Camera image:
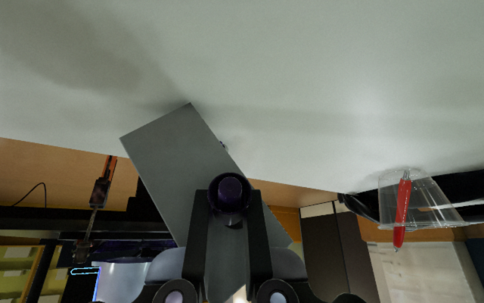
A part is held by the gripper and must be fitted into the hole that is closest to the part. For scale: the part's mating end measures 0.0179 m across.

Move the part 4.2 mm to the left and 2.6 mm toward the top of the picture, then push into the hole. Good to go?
Not yet. That move goes the wrong way. Swing the part's rear end 8 degrees toward the bottom of the picture, pivoting on its leading end. Shift the part 4.2 mm to the right and 2.6 mm toward the top of the picture. Then slide it straight in.
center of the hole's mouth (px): (236, 209)
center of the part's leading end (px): (229, 209)
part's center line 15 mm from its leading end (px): (229, 199)
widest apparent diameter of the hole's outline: 38 px
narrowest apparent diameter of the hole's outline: 37 px
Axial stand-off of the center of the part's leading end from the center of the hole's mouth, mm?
Hard to tell when looking along the axis: about 8 to 22 mm. A side view would settle it.
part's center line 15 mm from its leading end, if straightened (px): (229, 203)
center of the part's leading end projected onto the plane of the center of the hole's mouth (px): (228, 213)
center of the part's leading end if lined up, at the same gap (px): (237, 204)
